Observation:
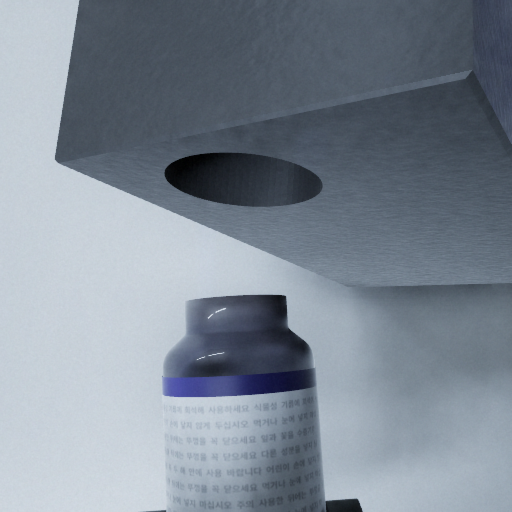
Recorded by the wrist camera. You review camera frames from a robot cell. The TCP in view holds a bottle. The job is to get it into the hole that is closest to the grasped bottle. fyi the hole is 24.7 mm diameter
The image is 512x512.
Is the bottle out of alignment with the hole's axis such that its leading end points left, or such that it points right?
Left
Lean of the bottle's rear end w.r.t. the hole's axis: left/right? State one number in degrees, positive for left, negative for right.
-8
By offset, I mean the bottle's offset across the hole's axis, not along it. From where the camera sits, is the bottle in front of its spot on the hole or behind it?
behind
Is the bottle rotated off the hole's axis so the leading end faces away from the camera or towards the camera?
Towards
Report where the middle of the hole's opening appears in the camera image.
(243, 183)
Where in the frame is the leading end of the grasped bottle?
(235, 299)
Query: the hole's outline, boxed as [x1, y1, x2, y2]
[164, 152, 322, 206]
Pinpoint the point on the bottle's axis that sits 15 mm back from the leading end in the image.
(240, 397)
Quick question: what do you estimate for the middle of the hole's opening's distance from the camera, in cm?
9.5 cm
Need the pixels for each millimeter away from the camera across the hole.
2.1
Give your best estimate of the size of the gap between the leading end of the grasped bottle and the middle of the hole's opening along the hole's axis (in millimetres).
17.9
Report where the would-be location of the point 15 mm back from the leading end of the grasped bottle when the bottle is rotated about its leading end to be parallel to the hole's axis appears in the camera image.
(227, 397)
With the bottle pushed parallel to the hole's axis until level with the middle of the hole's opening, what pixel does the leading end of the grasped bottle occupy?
(244, 190)
